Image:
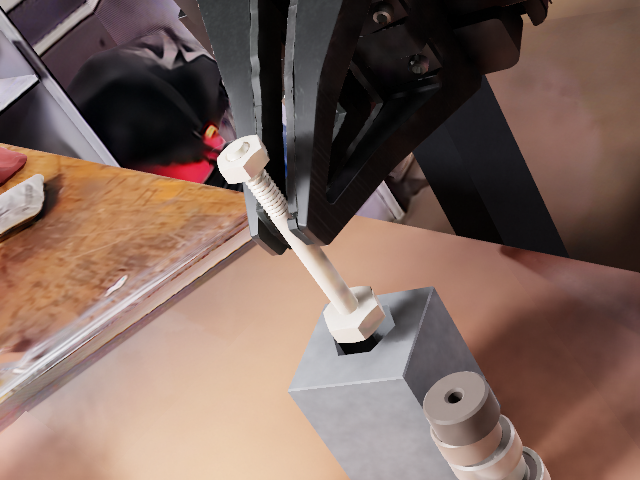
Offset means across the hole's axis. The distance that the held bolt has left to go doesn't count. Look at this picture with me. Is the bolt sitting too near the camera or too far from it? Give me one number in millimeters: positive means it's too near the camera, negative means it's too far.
+8 mm

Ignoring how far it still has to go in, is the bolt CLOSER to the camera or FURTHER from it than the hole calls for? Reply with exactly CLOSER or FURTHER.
CLOSER

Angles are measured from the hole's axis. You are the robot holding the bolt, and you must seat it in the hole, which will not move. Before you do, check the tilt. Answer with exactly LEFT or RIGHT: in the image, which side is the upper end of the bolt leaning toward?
LEFT

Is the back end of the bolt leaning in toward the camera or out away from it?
toward

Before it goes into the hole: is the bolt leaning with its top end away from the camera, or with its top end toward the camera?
toward

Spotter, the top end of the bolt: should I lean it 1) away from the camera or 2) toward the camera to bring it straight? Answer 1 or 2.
1
